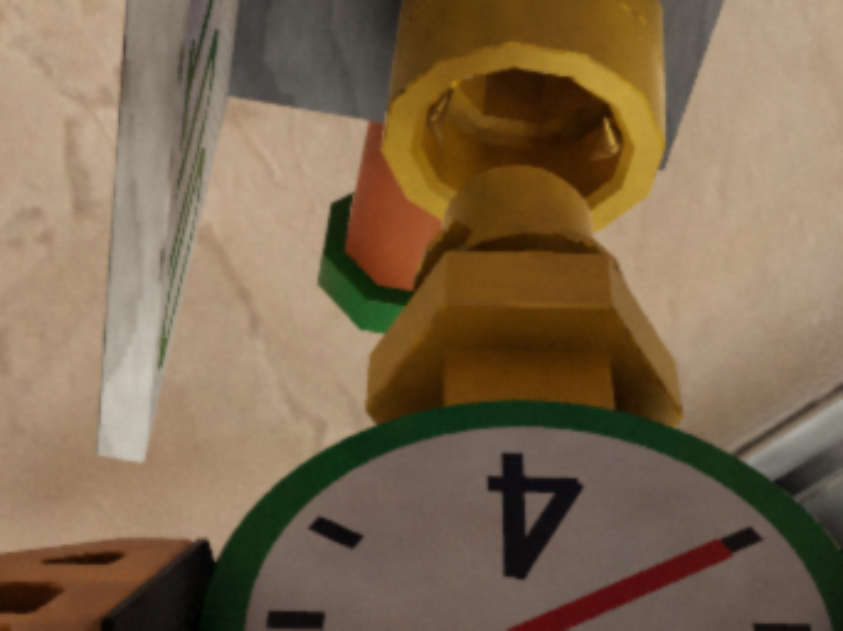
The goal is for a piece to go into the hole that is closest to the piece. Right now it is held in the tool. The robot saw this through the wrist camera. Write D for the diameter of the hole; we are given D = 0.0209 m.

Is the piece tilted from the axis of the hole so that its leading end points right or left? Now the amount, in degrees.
3° left
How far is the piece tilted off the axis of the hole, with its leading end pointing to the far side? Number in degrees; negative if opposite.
+12
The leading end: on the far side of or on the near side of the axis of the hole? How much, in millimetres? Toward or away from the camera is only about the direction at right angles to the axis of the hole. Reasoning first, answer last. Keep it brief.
Leading end at (516,219), hole at (521,150)
Gap along the axis ≈ 11.5 mm
Pushed straight in, it lands at (521,138)
Its miss has a component of 12.0 px to the near side
Scale that way ≈ 6.78 px/mm
Offset = 12.0 / 6.78 = 1.8 mm
Answer: 1.8 mm to the near side
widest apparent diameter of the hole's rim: 209 px
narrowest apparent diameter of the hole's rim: 147 px
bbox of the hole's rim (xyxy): [418, 73, 627, 221]
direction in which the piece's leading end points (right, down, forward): [0.03, -0.50, 0.87]
